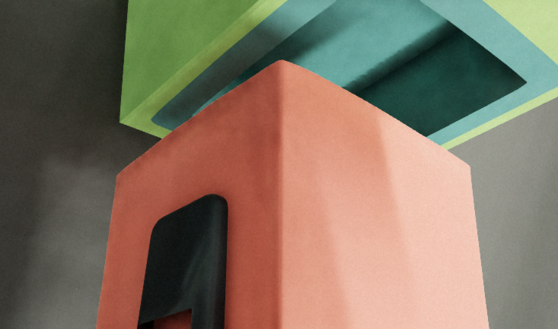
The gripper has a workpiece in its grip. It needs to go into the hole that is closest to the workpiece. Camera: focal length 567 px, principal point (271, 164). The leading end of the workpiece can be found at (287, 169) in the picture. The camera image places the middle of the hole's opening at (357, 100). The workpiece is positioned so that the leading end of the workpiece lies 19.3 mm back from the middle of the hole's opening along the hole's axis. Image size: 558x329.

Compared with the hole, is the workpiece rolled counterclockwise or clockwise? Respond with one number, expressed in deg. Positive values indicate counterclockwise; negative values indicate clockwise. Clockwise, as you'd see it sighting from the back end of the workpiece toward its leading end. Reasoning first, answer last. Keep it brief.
Across its leading end, its midline runs from (185, 120) to (366, 207)
Matched to the hole, that would run from (186, 119) to (366, 207)
So it's rolled about 0°
Answer: 0
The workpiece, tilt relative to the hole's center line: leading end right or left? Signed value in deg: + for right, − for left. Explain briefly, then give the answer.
Leading end at (287, 169)
30 mm back along its center line: (288, 285)
If it were straight, that would be at (298, 286)
The difference has a component of 10.4 px left
At about 4.46 px/mm, that's 10.4 / 4.46 = 2.3 mm
Its back end leans asin(2.3 / 30) = 4° that way, so its leading end points right
Answer: 4
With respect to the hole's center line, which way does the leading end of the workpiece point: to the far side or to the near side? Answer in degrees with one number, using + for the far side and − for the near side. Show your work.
Leading end at (287, 169)
30 mm back along its center line: (288, 285)
If it were straight, that would be at (298, 286)
The difference has a component of 1.4 px to the near side
At about 1.42 px/mm, that's 1.4 / 1.42 = 1.0 mm
Its back end leans asin(1.0 / 30) = 2° that way, so its leading end points to the far side
Answer: 2
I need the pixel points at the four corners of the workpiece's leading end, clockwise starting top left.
(111, 174), (289, 44), (471, 164), (286, 240)
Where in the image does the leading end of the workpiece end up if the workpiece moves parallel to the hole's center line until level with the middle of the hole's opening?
(281, 106)
